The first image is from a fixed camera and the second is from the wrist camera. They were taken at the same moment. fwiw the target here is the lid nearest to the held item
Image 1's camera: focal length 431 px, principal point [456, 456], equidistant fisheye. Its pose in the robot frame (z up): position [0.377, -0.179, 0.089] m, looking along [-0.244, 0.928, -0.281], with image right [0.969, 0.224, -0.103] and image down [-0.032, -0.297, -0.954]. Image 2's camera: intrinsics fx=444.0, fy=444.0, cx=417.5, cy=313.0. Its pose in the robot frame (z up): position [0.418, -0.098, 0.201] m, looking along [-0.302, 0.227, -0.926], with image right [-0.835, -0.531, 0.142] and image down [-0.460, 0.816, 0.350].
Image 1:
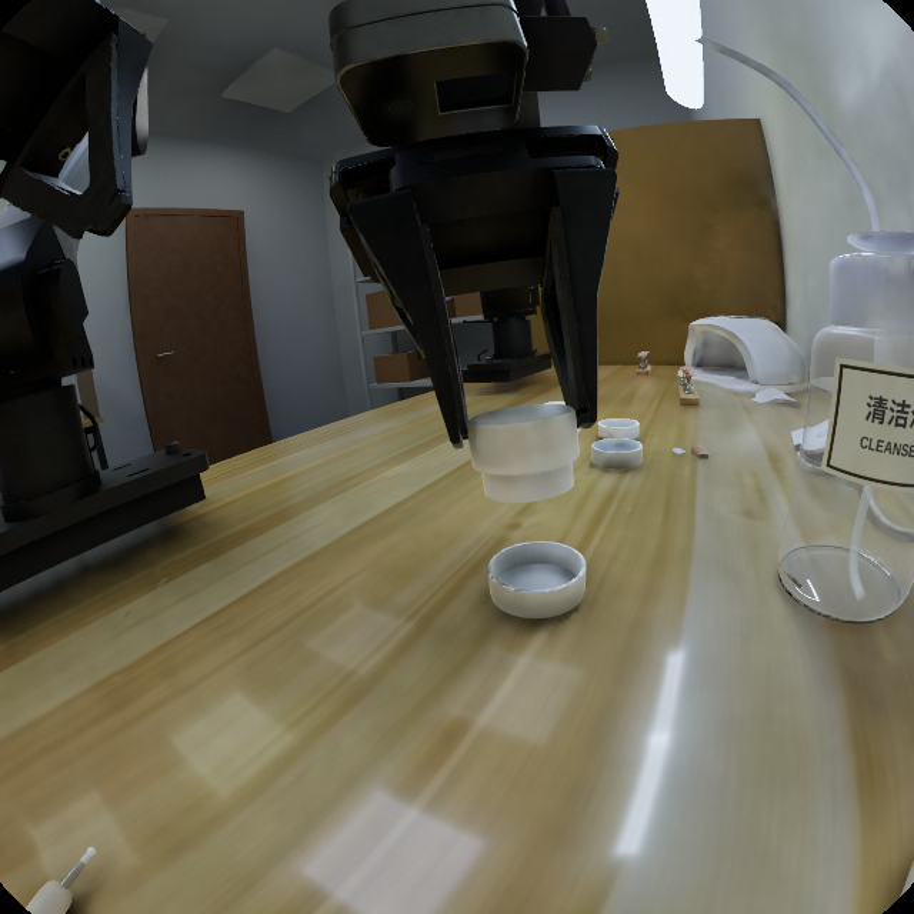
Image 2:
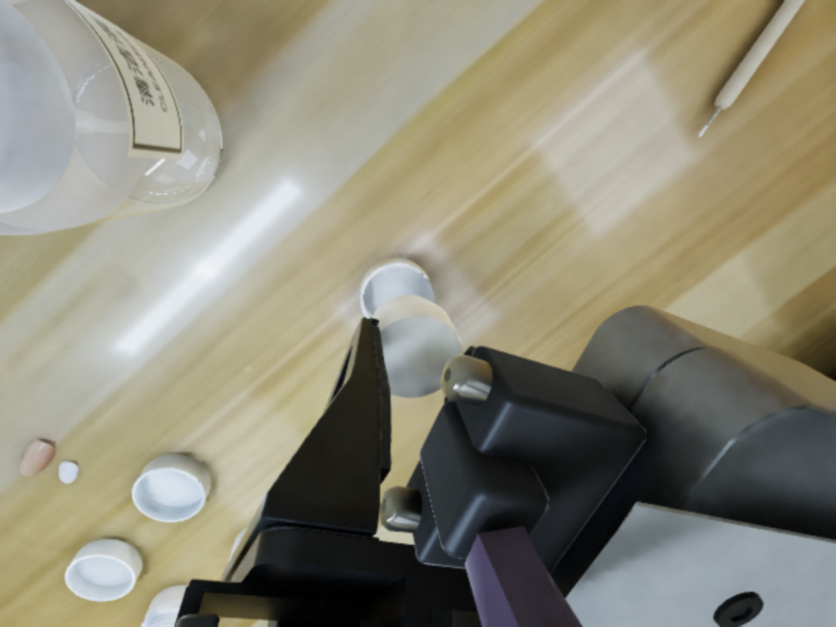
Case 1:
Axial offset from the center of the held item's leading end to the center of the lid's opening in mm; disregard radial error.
27.6 mm
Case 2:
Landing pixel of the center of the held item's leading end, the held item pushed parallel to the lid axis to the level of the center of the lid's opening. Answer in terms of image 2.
[398, 305]
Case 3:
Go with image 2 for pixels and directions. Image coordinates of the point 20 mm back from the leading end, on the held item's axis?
[414, 353]
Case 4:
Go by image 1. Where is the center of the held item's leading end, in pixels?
[529, 486]
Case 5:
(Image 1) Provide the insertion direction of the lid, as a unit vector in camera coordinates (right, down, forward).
[0.10, 0.95, 0.28]
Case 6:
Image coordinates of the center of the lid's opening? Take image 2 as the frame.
[397, 299]
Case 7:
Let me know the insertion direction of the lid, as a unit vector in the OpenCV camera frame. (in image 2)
[-0.14, -0.35, 0.93]
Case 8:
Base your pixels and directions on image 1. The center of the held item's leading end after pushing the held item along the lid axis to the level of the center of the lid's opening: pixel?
[532, 561]
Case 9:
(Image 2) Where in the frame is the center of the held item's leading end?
[406, 328]
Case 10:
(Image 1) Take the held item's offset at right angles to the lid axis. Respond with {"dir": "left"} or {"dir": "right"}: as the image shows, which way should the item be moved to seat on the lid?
{"dir": "right"}
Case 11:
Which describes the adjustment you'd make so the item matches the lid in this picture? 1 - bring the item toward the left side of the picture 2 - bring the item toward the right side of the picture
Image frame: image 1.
2
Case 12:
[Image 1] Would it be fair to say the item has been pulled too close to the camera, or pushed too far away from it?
pushed
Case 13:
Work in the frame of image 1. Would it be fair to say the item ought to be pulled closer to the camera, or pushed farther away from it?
pulled
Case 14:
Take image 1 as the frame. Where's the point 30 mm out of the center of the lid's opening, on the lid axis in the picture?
[534, 481]
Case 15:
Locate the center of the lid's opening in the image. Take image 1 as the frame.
[537, 564]
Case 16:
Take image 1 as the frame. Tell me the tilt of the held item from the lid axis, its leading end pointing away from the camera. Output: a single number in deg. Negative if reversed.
-3
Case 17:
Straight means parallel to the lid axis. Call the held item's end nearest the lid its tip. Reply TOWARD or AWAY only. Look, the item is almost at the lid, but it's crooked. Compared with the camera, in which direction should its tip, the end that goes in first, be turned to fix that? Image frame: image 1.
AWAY
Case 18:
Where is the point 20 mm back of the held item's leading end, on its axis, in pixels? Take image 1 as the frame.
[521, 425]
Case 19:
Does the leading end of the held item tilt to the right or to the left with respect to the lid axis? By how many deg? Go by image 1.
right, 3°
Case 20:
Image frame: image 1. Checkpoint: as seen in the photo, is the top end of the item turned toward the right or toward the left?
left
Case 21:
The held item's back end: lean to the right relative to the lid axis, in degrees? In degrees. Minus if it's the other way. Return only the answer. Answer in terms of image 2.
0
